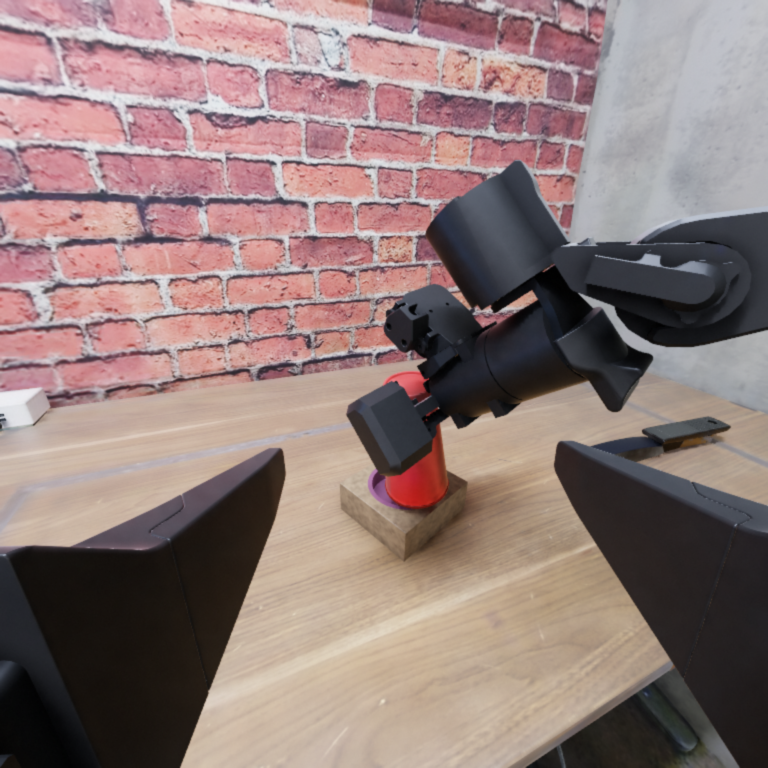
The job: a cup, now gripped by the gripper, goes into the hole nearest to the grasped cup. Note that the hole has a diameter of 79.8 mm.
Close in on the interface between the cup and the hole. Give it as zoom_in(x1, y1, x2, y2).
zoom_in(320, 300, 550, 530)
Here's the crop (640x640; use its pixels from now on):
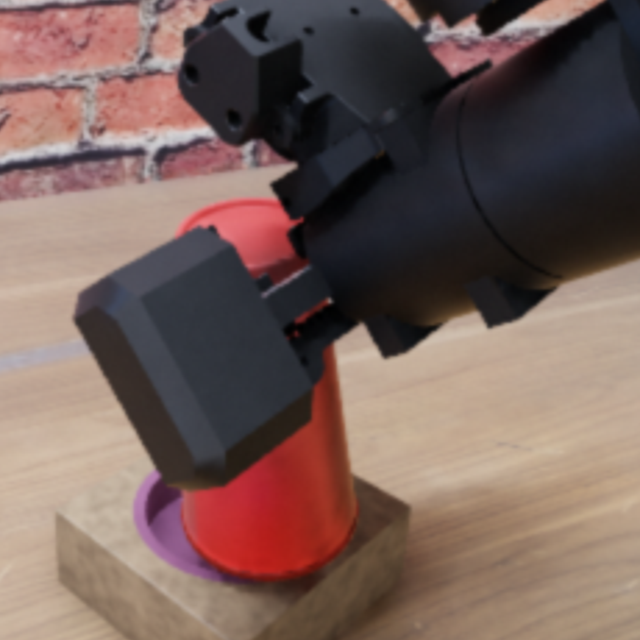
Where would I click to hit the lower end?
(269, 511)
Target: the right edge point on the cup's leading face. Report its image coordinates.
(358, 511)
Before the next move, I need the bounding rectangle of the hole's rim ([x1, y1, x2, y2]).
[145, 454, 323, 573]
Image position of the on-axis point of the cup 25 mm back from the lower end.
(265, 467)
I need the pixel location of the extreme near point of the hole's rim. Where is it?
(228, 573)
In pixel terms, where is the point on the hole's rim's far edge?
(238, 454)
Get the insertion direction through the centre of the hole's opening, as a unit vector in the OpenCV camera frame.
[-0.02, 0.91, 0.41]
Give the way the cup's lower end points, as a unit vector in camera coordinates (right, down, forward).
[0.11, 0.87, 0.49]
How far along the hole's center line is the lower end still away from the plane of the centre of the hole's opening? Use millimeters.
15.0 mm
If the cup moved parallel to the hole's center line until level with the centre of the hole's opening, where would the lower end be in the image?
(267, 539)
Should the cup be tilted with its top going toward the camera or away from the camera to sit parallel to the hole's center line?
away
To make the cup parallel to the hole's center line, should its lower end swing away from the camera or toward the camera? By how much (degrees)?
toward, 6°
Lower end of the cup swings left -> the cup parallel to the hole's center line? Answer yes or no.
yes
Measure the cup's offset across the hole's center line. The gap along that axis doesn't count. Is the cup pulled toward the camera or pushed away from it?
pulled
